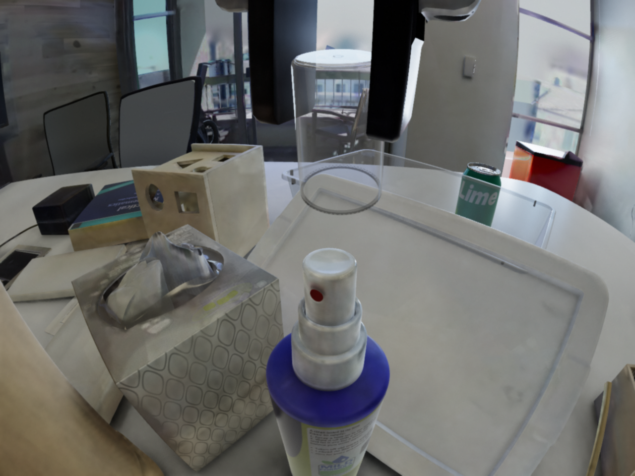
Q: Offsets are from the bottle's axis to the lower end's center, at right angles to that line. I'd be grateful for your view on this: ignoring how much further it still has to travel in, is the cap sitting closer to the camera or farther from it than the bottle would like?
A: farther
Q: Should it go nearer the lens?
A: Yes
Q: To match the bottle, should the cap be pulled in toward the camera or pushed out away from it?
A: Pulled in
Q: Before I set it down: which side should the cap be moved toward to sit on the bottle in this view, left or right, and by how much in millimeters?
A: Left, 3 millimeters
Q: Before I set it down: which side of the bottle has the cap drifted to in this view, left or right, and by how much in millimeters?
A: Right, 3 millimeters
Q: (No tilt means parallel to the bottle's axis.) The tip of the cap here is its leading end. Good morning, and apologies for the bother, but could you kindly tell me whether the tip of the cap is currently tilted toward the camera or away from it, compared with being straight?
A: Away
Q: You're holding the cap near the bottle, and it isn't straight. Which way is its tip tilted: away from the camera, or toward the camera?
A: away
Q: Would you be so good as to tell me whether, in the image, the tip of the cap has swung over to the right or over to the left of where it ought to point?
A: It has swung 1.8° over to the right.
